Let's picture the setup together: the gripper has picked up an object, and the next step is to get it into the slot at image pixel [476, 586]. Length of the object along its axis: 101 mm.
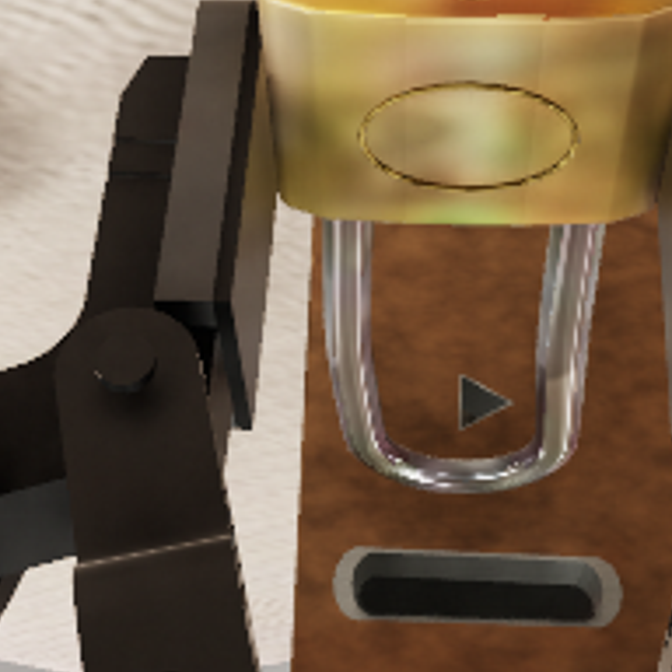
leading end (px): (459, 486)
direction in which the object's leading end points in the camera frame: [0.07, 0.54, 0.84]
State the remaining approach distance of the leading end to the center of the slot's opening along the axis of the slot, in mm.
Hard to tell from nearly end-on: roughly 2 to 27 mm. A side view would help.
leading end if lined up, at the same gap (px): (478, 564)
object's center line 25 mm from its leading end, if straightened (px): (463, 425)
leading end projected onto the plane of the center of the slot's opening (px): (458, 511)
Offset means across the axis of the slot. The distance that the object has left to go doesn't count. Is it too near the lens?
No
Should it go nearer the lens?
Yes
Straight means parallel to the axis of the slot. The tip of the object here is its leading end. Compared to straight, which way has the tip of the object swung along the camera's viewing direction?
Toward the camera
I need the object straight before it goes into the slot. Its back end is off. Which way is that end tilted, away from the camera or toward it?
Away from the camera.
